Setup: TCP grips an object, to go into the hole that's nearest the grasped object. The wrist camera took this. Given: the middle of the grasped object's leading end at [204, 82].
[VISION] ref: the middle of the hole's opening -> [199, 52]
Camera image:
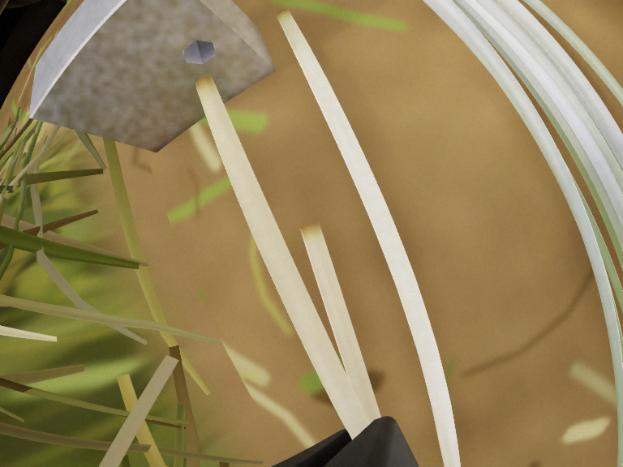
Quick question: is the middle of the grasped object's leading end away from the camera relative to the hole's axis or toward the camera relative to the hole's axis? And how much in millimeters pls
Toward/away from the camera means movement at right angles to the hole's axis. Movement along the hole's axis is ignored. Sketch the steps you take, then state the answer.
Leading end at [204, 82], hole at [199, 52]
Gap along the axis ≈ 11.3 mm
Pushed straight in, it lands at [195, 47]
Its miss has a component of 6.1 px toward the camera
Scale that way ≈ 3.01 px/mm
Offset = 6.1 / 3.01 = 2.0 mm
So: Toward, 2.0 mm

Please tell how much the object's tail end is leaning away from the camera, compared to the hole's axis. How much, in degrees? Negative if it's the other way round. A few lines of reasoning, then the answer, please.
If it were straight, the object would be seen about 50° from end-on
It's seen about 51° from end-on
Its tail end leans 51 - 50 = 1° away from the camera, so its leading end points toward the camera
So: 1

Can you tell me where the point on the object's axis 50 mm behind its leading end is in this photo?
[311, 318]

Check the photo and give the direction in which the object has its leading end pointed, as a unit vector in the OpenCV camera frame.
[-0.44, -0.89, 0.11]

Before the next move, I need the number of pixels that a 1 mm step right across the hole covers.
4.4

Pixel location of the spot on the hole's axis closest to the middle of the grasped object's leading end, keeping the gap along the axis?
[209, 87]
